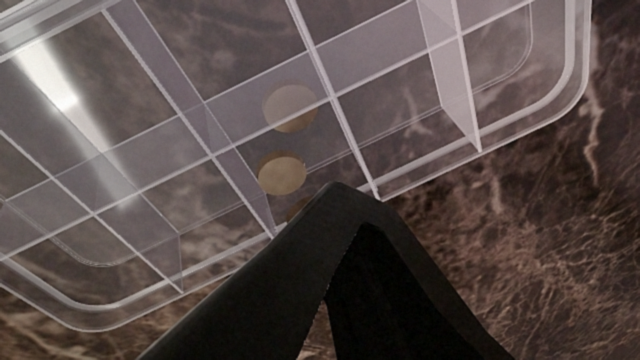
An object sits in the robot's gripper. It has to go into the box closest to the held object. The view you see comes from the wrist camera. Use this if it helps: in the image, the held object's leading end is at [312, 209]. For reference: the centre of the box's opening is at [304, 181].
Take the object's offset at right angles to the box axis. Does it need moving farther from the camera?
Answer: No.
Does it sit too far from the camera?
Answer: Yes.
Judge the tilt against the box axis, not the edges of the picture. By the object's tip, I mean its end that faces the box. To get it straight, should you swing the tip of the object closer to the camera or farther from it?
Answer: farther
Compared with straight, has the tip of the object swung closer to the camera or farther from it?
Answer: closer
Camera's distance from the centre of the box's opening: 9.8 cm
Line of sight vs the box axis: 42°
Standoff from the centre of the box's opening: 0.003 m
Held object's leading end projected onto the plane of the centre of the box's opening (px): [309, 201]
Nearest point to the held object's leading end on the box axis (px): [307, 189]
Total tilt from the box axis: 4°
